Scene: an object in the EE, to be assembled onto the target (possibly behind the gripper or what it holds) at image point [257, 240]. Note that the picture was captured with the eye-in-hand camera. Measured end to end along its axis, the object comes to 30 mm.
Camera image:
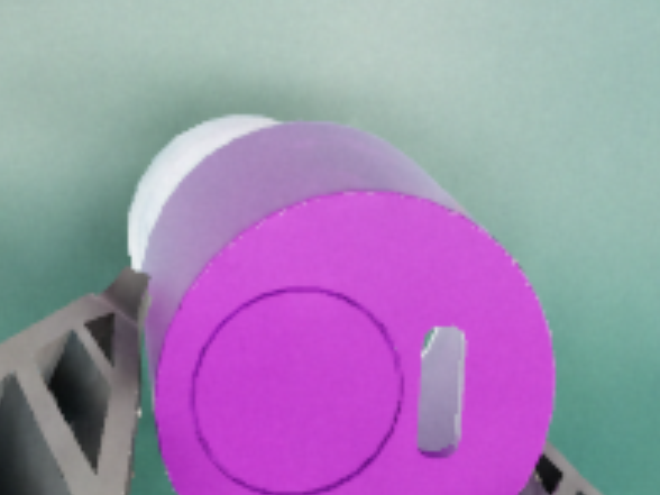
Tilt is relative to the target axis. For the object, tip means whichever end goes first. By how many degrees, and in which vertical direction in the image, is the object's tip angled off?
2° up
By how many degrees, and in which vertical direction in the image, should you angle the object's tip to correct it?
2° down
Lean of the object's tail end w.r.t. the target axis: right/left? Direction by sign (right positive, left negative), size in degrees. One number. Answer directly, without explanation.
-8
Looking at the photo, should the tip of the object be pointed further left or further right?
It should be pointed further left.
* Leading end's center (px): (303, 279)
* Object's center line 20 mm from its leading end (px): (338, 348)
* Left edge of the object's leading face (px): (139, 286)
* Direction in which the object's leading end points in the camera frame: [-0.20, -0.05, 0.98]
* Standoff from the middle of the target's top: 23.0 mm
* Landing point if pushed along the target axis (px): (241, 230)
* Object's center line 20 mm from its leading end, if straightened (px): (374, 337)
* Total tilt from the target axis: 8°
